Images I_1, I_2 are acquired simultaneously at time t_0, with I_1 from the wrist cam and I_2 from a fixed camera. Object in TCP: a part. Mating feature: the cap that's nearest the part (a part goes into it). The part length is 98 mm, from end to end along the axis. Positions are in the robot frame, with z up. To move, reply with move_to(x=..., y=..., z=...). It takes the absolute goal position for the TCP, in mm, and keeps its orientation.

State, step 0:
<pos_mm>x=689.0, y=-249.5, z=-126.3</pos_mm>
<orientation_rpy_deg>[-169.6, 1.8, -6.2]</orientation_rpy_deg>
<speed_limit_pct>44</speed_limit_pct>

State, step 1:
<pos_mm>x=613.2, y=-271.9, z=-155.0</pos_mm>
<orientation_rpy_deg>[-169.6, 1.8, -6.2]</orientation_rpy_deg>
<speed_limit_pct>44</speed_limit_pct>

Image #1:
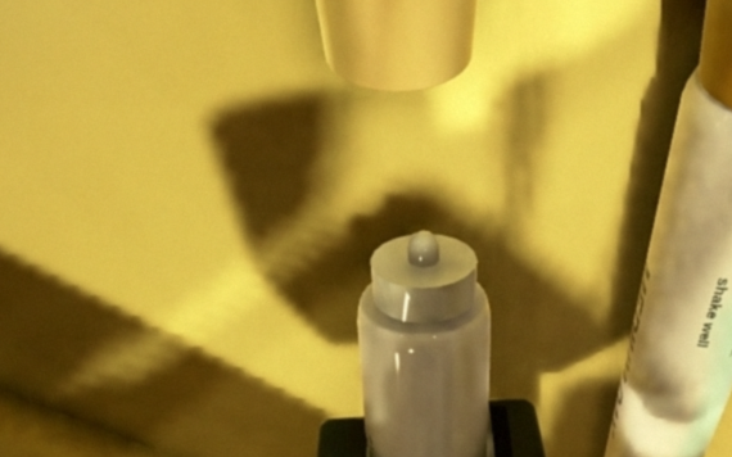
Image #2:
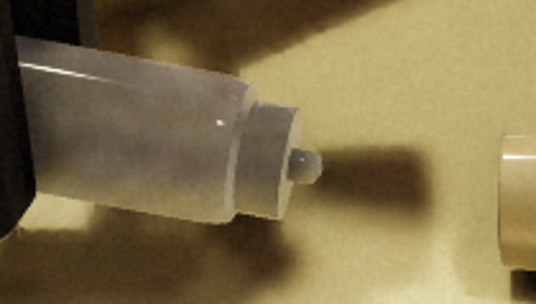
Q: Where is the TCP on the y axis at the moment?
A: -271.9 mm

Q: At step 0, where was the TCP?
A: x=689.0, y=-249.5, z=-126.3

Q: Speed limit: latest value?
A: 44%
